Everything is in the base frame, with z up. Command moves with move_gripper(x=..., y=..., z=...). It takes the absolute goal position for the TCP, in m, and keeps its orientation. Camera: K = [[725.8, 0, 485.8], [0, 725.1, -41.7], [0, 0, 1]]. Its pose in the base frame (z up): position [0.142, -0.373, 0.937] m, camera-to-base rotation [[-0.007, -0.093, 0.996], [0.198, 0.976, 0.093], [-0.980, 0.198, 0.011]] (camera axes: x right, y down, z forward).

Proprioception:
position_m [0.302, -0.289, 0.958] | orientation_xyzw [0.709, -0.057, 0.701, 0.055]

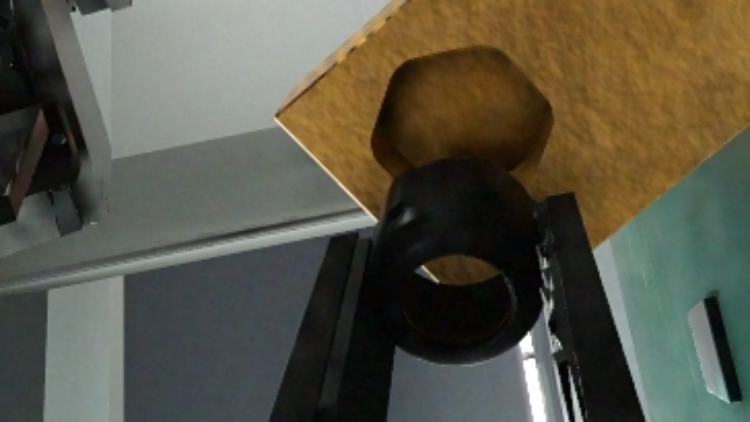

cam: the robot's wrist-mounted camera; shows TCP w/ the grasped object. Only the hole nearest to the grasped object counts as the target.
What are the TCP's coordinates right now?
[0.302, -0.289, 0.958]
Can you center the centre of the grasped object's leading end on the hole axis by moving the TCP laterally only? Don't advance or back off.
move_gripper(x=0.300, y=-0.308, z=0.953)
